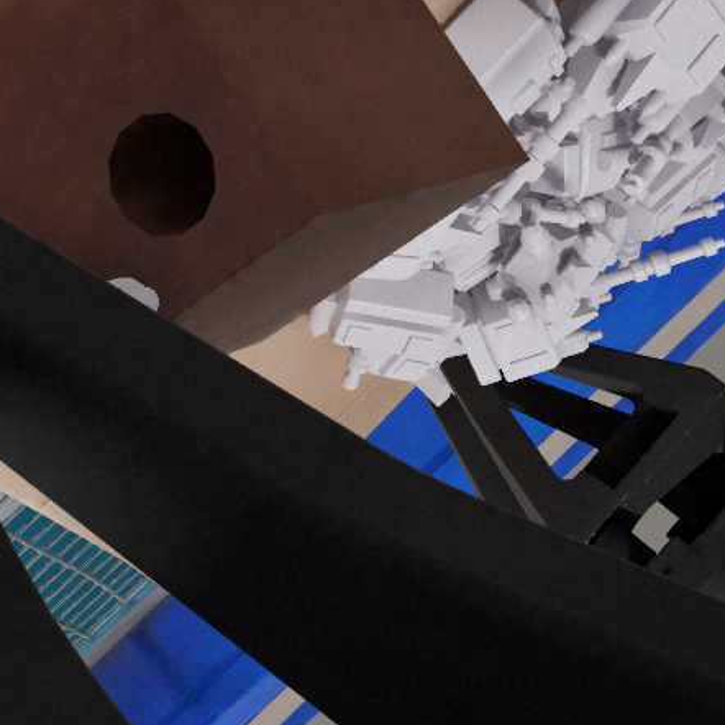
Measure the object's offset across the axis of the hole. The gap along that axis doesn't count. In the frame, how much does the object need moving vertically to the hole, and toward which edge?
9.3 mm, toward the top edge
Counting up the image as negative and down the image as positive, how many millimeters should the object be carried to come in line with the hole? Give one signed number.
-9.3 mm
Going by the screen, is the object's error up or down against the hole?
The error is down on the screen.
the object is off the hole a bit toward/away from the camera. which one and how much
toward, 2.7 mm
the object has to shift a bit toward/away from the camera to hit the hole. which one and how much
away, 2.7 mm
